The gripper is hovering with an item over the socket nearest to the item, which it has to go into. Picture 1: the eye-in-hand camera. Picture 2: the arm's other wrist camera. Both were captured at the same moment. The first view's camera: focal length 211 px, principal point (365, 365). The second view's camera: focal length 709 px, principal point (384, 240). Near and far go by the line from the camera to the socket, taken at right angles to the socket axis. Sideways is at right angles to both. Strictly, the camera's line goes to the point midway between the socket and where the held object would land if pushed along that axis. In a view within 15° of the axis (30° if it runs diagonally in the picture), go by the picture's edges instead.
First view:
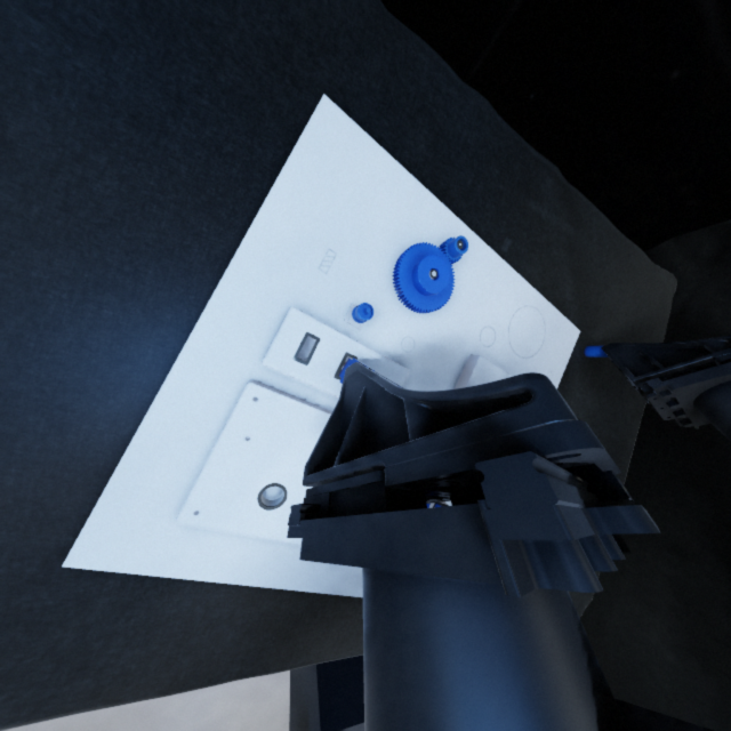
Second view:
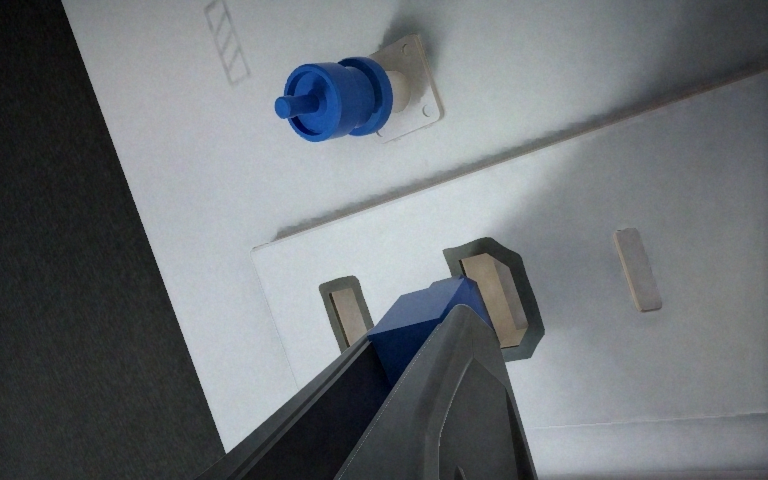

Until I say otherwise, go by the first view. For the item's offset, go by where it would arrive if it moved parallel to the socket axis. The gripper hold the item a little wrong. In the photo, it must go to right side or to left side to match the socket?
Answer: Right side

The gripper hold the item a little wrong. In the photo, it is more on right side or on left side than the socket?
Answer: Left side

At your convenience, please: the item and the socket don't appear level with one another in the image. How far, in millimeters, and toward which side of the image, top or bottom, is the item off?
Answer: Toward the top, 0.7 mm

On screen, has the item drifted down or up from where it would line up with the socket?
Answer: Up

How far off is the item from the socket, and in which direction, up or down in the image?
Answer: 0.7 mm up

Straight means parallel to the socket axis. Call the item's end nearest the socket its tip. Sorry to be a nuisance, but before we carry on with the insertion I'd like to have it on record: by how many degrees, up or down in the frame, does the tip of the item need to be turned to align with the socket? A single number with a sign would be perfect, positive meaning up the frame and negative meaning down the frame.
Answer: -14°

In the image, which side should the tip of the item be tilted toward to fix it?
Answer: Right

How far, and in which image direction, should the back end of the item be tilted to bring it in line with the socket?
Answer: 9° to the left

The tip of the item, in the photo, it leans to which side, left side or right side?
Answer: left
